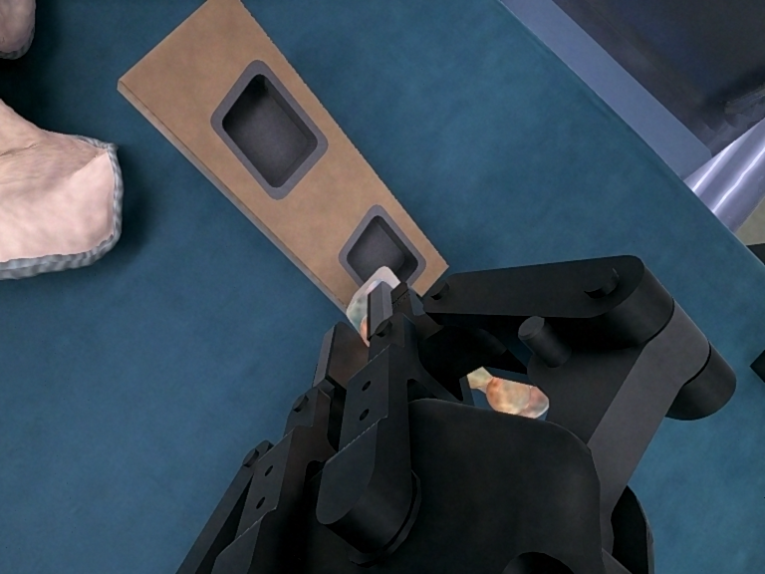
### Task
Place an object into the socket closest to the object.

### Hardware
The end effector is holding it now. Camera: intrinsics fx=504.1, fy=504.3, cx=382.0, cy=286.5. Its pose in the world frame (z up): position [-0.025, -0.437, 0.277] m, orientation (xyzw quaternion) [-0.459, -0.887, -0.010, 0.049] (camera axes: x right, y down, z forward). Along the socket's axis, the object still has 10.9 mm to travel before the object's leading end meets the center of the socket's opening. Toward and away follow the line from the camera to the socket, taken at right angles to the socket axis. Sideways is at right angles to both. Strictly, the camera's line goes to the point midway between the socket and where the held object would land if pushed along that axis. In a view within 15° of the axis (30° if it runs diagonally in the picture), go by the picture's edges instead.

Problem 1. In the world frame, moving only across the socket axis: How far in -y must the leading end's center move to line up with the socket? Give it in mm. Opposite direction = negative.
7.1

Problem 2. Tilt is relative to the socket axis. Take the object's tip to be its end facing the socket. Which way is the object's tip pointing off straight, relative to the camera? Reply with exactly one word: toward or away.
away

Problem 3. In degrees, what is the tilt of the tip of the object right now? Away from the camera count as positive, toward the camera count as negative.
+28.4°

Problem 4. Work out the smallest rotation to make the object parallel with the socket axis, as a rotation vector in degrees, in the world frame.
[-24, -19, 10]

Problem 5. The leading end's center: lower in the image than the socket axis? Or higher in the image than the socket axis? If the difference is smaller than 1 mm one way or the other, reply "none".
Lower

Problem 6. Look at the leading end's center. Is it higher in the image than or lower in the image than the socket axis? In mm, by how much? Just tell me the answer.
Lower, 15.2 mm

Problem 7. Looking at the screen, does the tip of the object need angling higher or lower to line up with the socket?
Lower

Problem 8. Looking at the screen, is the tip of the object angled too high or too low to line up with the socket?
Too high

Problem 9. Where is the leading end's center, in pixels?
x=387, y=306

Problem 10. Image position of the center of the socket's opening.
x=381, y=261

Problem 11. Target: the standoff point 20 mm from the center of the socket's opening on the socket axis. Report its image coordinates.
x=405, y=271

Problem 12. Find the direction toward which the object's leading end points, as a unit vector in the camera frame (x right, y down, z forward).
[0.09, -0.28, 0.95]

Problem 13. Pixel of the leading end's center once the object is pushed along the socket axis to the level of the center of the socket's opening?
x=375, y=299
